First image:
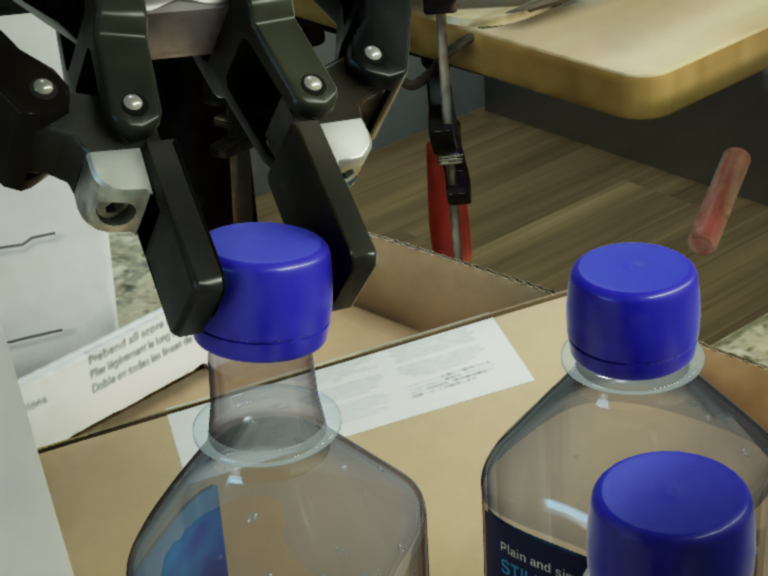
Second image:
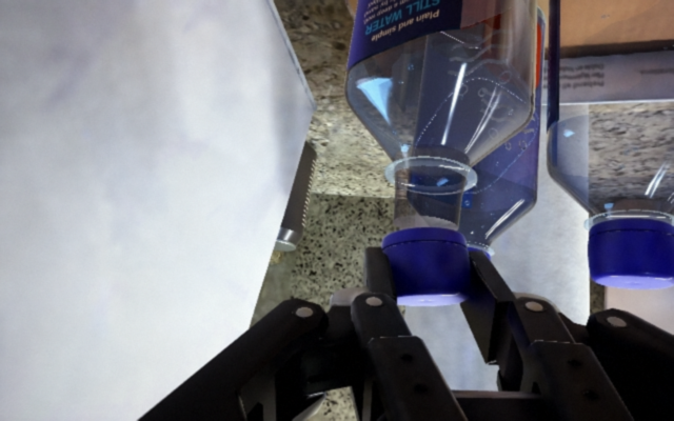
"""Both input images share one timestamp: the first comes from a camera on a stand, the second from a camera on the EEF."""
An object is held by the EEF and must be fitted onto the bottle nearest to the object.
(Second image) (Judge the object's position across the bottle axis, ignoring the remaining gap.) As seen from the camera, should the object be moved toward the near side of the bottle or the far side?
near

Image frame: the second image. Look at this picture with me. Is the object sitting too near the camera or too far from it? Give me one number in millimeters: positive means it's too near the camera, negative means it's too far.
-1.6 mm

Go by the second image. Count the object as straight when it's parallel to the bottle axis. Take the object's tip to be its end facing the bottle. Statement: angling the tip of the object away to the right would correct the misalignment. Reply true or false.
true

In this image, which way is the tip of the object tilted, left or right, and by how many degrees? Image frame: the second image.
Left, 8 degrees
